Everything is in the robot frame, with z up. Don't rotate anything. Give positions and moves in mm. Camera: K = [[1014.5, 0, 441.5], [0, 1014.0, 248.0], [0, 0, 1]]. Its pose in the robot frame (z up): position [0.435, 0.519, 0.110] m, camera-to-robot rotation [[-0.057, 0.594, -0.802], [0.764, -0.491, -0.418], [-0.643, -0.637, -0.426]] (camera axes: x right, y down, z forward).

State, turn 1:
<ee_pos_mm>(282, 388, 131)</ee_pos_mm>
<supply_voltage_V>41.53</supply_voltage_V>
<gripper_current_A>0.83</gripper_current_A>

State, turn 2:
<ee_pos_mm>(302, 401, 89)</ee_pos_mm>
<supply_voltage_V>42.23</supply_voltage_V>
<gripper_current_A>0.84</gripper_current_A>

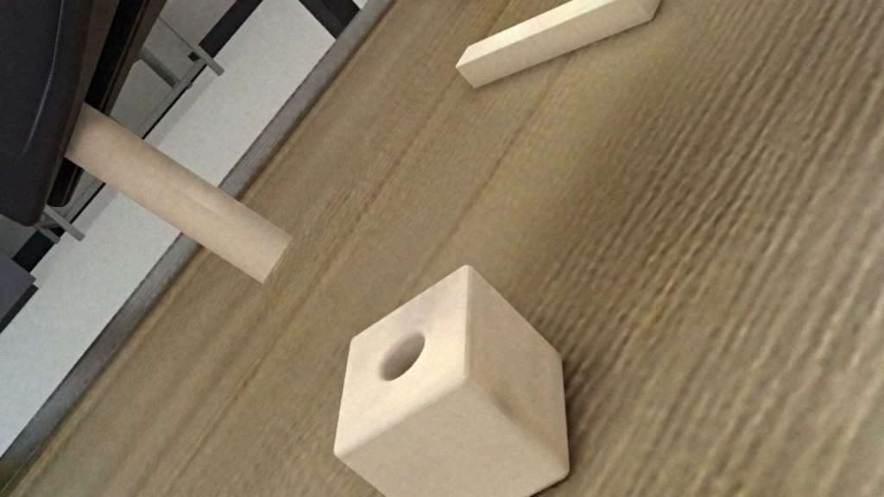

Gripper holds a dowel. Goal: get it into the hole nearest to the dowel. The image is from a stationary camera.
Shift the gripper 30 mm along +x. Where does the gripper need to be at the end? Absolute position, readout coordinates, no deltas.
(332, 401, 89)

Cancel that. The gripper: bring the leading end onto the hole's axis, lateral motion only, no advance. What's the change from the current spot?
(0, 2, 0)
